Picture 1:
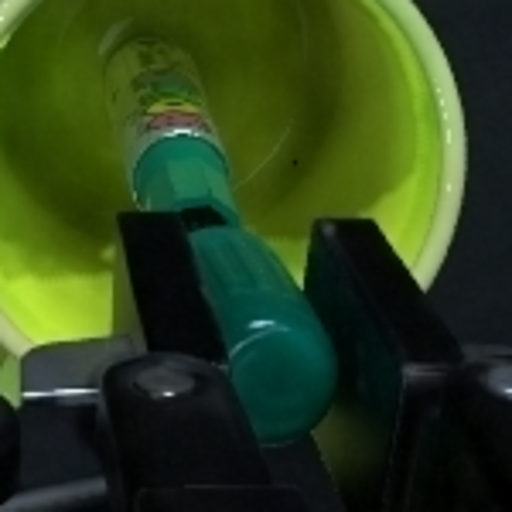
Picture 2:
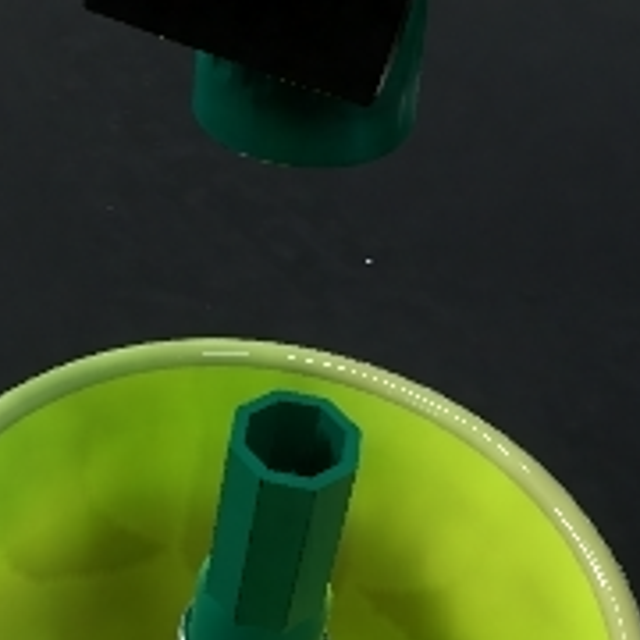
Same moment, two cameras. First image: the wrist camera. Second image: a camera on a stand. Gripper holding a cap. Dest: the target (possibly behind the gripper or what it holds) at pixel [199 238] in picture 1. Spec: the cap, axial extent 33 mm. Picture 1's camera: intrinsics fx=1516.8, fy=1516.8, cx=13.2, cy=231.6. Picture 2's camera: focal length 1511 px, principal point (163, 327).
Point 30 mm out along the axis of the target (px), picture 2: (347, 183)
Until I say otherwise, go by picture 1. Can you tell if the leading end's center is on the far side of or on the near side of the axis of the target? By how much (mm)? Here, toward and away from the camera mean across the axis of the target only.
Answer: Near side, 4.5 mm
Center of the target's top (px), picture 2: (295, 438)
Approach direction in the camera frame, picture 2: [-0.08, 0.74, 0.67]
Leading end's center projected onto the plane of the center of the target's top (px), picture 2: (248, 436)
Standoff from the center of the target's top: 36.6 mm
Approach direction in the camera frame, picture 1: [0.02, -0.30, 0.95]
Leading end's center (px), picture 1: (216, 296)
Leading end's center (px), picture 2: (304, 112)
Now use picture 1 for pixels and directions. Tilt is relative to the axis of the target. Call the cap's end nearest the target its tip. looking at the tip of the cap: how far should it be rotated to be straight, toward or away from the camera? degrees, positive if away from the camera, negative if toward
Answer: -3°
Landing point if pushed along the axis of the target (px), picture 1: (189, 209)
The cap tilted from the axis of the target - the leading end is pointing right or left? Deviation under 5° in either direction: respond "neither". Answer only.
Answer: neither
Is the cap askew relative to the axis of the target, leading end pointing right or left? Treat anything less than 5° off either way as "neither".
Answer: neither
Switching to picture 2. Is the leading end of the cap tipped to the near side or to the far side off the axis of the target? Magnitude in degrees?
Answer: Near side, 3°
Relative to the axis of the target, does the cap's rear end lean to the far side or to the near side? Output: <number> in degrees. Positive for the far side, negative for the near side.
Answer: 3
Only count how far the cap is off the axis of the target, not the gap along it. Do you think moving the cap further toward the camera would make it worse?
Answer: Yes
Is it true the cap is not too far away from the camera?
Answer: Yes
